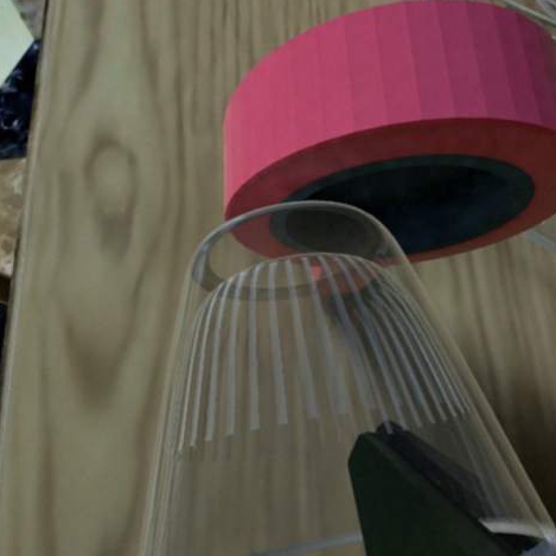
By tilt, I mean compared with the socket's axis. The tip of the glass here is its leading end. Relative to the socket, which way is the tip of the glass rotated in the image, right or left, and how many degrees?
Left, 7 degrees
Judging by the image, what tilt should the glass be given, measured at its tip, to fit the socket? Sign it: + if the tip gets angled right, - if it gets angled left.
7°
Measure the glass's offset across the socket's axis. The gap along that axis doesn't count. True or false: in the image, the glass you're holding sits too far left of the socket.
True
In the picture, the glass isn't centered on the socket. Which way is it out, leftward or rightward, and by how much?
Leftward, 31.6 mm
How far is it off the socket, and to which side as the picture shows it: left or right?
31.6 mm to the left
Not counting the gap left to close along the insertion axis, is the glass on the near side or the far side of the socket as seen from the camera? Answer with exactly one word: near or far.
near
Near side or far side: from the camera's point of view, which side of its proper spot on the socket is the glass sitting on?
Near side
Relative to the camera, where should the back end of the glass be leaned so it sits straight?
Away from the camera
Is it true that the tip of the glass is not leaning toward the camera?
Yes
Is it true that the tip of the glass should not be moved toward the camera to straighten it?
No
